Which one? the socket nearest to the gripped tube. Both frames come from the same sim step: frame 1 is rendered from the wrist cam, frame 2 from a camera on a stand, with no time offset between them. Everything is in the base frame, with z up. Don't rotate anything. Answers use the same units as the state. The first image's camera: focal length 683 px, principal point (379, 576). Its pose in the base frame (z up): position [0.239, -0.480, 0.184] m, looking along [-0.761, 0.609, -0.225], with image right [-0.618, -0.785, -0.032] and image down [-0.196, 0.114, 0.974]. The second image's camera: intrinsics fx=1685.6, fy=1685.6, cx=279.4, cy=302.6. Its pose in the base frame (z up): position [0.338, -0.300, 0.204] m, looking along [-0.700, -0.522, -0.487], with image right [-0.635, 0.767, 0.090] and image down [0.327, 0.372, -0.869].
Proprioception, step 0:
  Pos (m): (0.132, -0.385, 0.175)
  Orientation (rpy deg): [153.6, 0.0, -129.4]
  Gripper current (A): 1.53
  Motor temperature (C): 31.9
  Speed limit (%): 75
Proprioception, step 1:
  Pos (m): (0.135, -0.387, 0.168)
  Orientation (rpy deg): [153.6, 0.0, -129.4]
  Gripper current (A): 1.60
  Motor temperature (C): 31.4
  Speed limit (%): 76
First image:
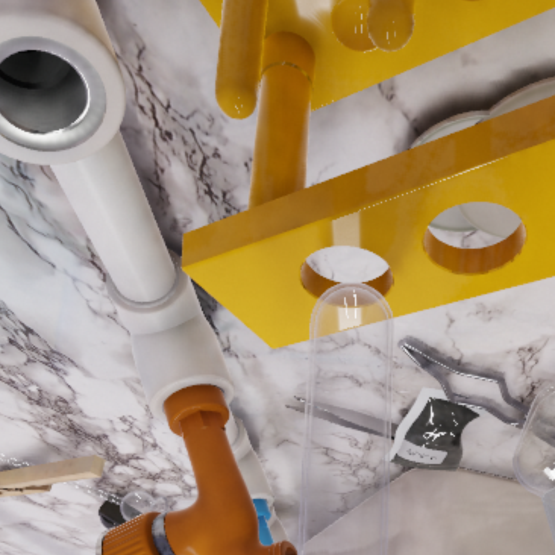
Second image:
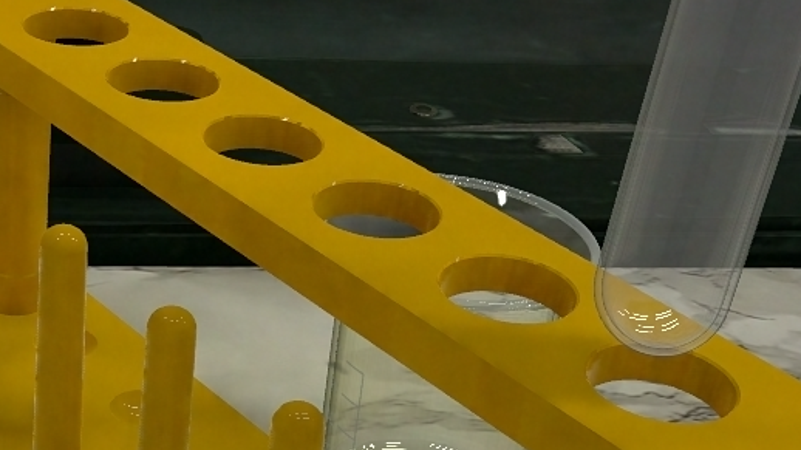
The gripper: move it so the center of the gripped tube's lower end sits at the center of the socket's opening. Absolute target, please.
(0.134, -0.384, 0.163)
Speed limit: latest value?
76%
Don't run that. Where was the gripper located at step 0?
(0.132, -0.385, 0.175)
